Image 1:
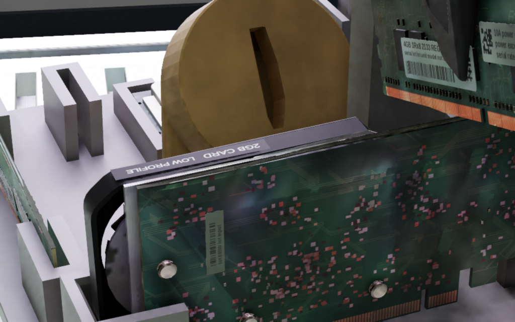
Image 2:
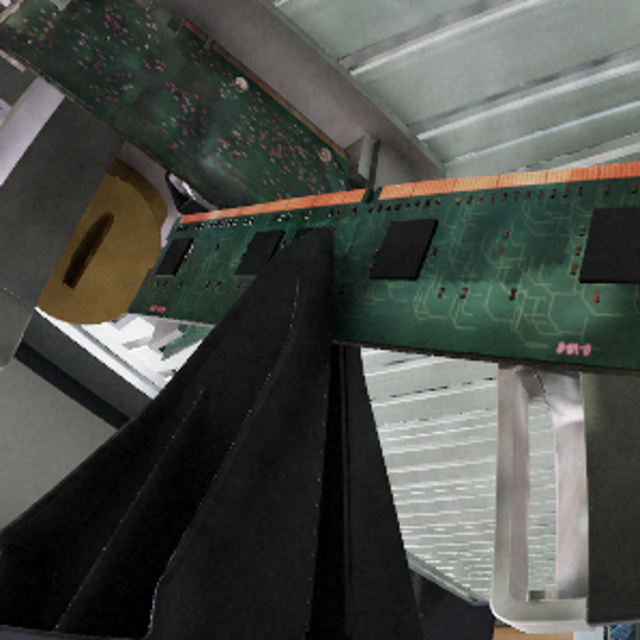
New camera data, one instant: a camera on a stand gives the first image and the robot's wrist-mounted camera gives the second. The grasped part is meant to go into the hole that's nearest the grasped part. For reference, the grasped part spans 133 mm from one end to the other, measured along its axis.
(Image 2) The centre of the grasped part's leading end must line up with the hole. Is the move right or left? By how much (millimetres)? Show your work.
Leading end at (154,265), hole at (87,248)
Gap along the axis ≈ 96.4 mm
Pushed straight in, it lands at (94,250)
Its miss has a component of 7.1 px right
Scale that way ≈ 2.32 px/mm
Offset = 7.1 / 2.32 = 3.1 mm
So: 3.1 mm left
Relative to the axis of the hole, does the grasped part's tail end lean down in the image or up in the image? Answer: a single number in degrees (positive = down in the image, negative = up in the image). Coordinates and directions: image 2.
-4
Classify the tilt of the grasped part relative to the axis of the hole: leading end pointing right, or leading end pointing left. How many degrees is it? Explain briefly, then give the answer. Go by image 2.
Leading end at (154,265)
50 mm back along its center line: (268,262)
If it were straight, that would be at (222,282)
The difference has a component of 48.6 px right
At about 4.63 px/mm, that's 48.6 / 4.63 = 10.5 mm
Its tail end leans asin(10.5 / 50) = 12° that way, so its leading end points left
So: 12° left
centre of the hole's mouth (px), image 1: (270,77)
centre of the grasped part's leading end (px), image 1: (378,40)
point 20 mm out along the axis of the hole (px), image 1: (290,70)
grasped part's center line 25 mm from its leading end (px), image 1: (408,44)
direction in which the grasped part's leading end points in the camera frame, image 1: [-0.23, -0.13, 0.96]
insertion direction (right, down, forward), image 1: [-0.33, 0.06, 0.94]
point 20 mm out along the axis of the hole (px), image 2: (95,250)
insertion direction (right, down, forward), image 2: [-0.46, -0.09, 0.88]
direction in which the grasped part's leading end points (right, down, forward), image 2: [-0.63, -0.01, 0.77]
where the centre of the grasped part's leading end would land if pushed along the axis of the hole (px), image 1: (262,81)
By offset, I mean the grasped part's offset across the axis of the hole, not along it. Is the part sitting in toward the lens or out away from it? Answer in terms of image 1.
in
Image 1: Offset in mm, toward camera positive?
3.2 mm
